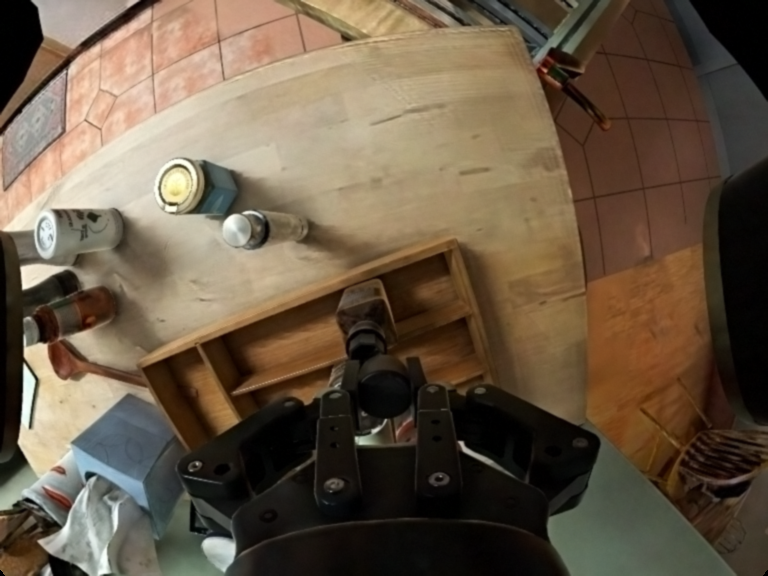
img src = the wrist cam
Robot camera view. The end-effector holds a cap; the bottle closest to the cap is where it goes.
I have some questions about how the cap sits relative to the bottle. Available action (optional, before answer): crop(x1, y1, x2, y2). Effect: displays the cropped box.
crop(310, 310, 440, 440)
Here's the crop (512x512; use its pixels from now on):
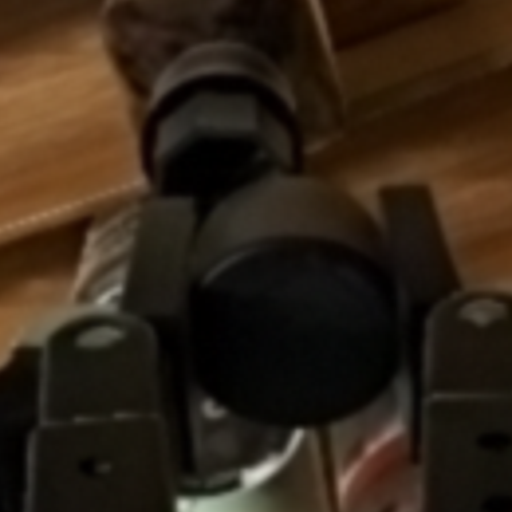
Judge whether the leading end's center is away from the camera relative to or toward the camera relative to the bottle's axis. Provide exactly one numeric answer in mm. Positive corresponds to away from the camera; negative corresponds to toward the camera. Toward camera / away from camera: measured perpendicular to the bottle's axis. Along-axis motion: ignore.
3.4
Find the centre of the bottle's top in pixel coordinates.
(221, 194)
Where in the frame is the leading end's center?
(290, 264)
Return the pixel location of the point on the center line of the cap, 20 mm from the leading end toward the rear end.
(294, 337)
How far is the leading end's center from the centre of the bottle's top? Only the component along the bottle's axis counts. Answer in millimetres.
17.2 mm
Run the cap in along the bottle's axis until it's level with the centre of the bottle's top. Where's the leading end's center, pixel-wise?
(285, 212)
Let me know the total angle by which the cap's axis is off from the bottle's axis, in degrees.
1°
